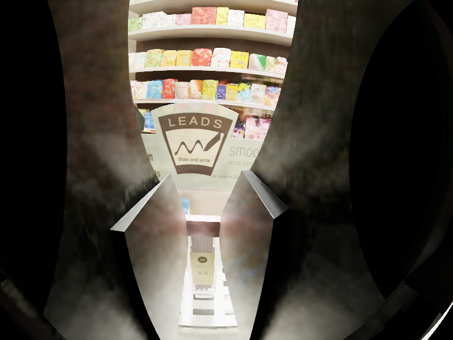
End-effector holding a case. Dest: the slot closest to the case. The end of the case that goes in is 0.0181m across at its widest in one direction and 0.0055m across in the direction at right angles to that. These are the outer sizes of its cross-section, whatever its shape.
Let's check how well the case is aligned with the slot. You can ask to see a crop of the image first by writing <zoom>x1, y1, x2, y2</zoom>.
<zoom>170, 230, 270, 330</zoom>
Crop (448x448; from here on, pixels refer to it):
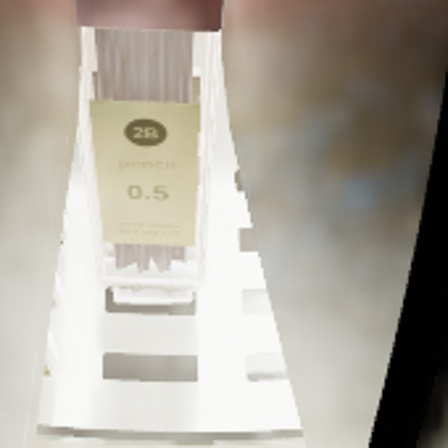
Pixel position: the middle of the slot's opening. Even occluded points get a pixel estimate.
(150, 301)
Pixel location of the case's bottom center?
(151, 272)
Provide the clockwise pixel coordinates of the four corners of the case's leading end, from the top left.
(99, 256), (204, 260), (205, 287), (97, 283)
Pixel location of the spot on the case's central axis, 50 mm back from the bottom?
(145, 87)
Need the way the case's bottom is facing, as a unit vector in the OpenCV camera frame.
[-0.07, 0.92, 0.39]
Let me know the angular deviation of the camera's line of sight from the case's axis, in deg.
29°
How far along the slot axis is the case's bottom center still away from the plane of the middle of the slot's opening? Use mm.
20.4 mm
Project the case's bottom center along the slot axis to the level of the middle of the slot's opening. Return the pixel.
(152, 309)
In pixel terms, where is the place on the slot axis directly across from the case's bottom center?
(149, 263)
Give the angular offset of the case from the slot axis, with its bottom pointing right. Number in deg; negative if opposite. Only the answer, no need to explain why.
1
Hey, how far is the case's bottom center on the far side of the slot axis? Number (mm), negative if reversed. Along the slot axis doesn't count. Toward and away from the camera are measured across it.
-1.7
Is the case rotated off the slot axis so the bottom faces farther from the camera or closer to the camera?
Closer
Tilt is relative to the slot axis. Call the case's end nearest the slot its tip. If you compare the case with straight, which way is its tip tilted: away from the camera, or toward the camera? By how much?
Toward the camera, 7 degrees
